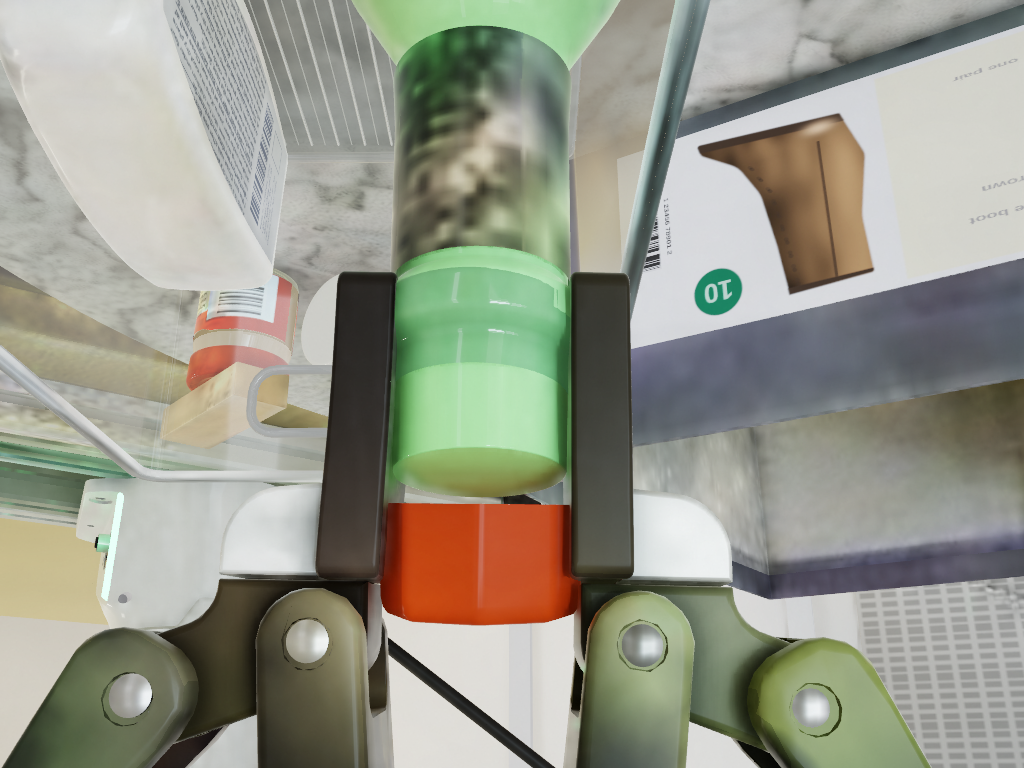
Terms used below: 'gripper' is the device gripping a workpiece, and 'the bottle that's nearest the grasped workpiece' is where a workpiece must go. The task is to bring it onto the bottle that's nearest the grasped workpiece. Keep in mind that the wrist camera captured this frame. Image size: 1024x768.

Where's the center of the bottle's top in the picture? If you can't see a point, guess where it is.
(478, 474)
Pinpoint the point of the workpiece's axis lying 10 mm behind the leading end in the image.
(480, 585)
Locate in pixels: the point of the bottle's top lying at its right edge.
(567, 475)
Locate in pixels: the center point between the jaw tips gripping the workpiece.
(486, 298)
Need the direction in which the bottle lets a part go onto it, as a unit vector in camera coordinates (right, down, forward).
[0.00, -0.93, 0.37]
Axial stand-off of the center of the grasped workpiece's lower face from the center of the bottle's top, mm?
4 mm
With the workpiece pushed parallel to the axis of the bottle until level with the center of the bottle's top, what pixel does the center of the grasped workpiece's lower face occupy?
(481, 475)
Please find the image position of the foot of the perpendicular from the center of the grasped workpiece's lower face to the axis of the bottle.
(478, 502)
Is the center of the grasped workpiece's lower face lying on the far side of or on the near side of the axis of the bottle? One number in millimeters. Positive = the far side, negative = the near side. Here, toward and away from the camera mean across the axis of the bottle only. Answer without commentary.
0
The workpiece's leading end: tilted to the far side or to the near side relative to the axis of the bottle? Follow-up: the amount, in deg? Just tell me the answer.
near side, 15°
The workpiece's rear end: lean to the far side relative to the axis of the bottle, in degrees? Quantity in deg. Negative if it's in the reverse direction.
15
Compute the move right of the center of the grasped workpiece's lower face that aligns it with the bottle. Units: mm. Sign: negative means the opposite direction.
0
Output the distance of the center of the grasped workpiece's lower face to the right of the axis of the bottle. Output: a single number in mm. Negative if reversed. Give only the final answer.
0
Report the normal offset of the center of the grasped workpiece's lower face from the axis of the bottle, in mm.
0 mm
